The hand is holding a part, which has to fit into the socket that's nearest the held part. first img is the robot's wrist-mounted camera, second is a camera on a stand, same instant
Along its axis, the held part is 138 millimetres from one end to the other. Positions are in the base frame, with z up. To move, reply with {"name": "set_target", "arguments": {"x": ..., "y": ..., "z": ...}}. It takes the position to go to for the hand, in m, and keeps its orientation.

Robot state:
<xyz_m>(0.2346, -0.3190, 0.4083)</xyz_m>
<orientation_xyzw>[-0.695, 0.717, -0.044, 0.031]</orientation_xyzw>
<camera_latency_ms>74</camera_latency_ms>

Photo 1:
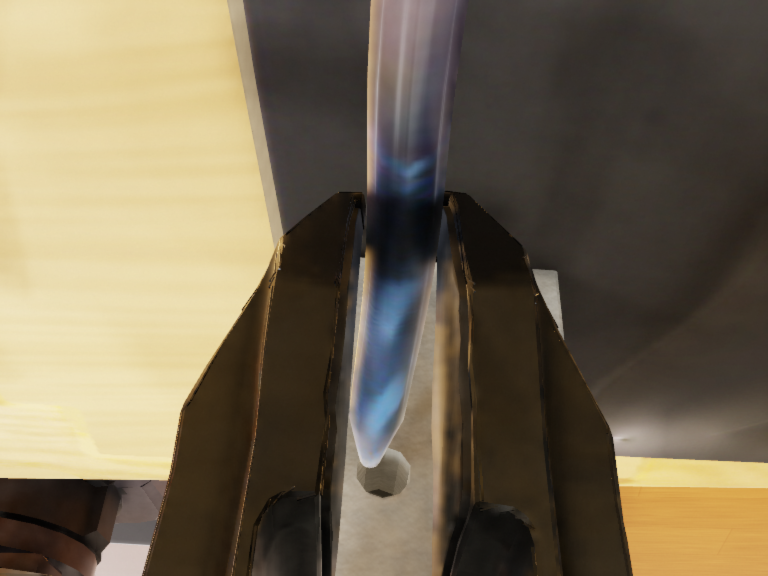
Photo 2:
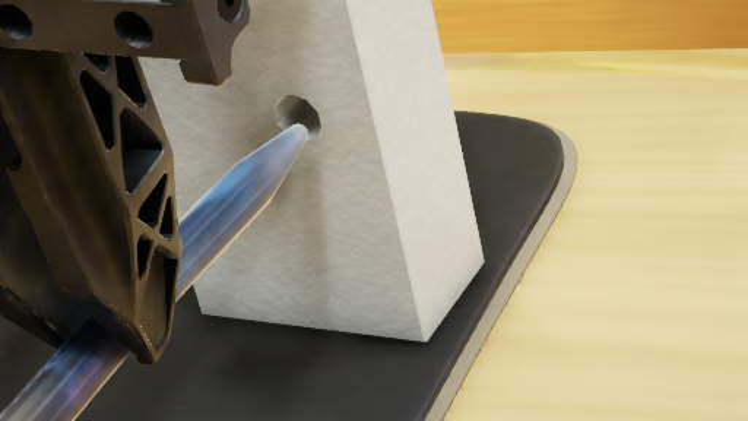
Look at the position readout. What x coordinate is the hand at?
0.2346
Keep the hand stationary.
{"name": "set_target", "arguments": {"x": 0.2346, "y": -0.3190, "z": 0.4083}}
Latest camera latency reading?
74 ms
